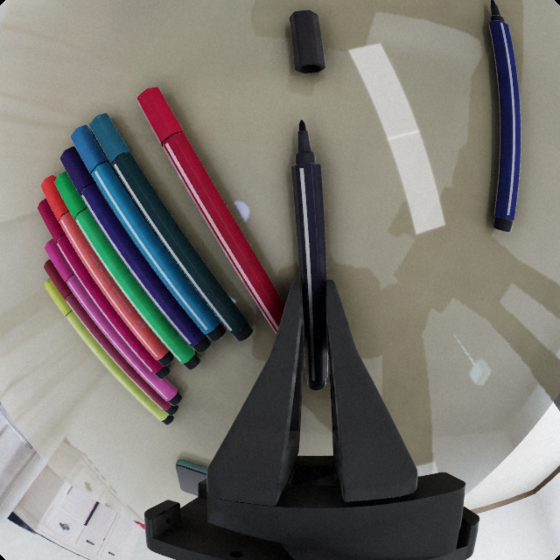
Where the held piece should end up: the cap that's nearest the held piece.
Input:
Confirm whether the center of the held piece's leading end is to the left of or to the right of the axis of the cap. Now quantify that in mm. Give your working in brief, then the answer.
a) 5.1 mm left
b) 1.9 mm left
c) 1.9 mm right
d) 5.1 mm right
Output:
Leading end at [301, 119], cap at [310, 68]
Gap along the axis ≈ 21.3 mm
Pushed straight in, it lands at [296, 69]
Its miss has a component of 13.5 px left
Scale that way ≈ 2.67 px/mm
Offset = 13.5 / 2.67 = 5.1 mm
=> a

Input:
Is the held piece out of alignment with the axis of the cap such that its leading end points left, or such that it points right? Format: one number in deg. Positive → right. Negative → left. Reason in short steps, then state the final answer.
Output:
Leading end at [301, 119]
50 mm back along its center line: [311, 248]
If it were straight, that would be at [310, 248]
The difference has a component of 1.7 px right
At about 2.55 px/mm, that's 1.7 / 2.55 = 0.7 mm
Its tail end leans asin(0.7 / 50) = 1° that way, so its leading end points left
=> -1

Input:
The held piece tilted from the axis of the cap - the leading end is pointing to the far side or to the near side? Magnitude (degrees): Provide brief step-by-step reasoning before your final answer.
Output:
If it were straight, the held piece would be seen about 78° from end-on
It's seen about 77° from end-on
Its tail end leans 78 - 77 = 1° to the near side, so its leading end points to the far side
=> far side, 1°

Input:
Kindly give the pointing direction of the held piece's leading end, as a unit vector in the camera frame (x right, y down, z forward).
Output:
[-0.09, -0.93, -0.34]
